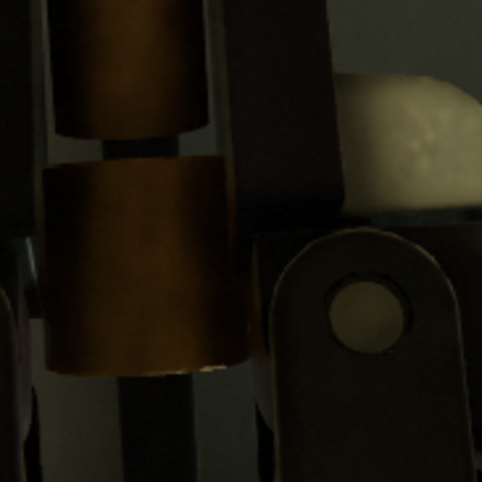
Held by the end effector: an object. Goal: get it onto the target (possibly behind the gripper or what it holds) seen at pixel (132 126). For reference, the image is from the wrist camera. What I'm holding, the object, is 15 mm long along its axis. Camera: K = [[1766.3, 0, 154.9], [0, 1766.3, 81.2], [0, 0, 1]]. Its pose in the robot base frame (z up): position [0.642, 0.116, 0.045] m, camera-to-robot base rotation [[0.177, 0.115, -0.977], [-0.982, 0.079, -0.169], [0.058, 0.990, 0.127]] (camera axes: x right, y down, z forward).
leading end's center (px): (136, 160)
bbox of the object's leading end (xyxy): [33, 154, 237, 166]
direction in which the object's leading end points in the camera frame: [-0.06, -1.00, 0.06]
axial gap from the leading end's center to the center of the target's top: 2.5 mm
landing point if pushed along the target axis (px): (134, 127)
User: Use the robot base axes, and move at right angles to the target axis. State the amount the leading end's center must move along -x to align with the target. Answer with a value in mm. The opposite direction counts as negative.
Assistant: +0.2
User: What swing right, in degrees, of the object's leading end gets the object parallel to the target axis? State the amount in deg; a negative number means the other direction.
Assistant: 0
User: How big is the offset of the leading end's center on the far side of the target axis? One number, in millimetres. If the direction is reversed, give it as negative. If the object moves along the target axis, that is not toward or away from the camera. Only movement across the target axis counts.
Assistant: -0.2
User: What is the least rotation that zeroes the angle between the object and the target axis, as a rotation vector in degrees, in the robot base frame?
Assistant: [2, -11, 0]
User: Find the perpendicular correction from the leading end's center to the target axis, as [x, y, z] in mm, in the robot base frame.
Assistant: [-0.2, 0.1, 0.0]
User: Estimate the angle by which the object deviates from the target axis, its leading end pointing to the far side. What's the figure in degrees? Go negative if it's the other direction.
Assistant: +11
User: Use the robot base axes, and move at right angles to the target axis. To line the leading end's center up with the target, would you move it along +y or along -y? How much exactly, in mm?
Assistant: 0.1 mm +y
